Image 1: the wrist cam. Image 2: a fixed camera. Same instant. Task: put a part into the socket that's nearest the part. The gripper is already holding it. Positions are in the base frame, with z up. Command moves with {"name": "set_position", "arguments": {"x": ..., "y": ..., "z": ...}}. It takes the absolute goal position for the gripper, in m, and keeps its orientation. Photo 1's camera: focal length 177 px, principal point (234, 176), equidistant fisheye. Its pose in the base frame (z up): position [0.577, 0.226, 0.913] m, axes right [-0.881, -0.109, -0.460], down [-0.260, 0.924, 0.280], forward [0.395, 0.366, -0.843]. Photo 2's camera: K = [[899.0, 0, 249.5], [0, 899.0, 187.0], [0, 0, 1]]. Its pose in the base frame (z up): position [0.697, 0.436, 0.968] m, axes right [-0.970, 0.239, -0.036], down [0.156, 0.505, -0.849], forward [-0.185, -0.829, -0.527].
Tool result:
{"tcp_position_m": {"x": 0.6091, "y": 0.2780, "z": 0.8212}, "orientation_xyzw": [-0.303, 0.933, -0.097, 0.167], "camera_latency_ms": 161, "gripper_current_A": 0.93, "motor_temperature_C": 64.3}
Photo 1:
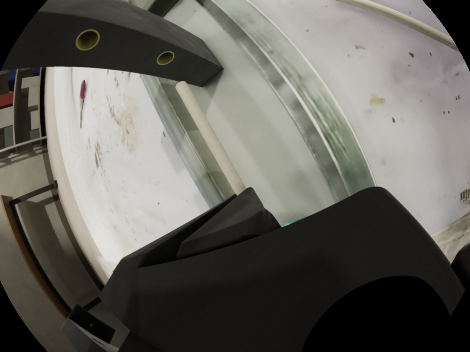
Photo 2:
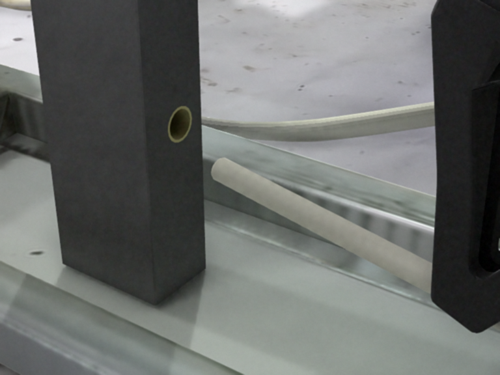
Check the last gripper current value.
0.93 A

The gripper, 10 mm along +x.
{"name": "set_position", "arguments": {"x": 0.6191, "y": 0.2780, "z": 0.8212}}

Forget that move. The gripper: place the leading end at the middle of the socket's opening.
{"name": "set_position", "arguments": {"x": 0.6170, "y": 0.2615, "z": 0.8286}}
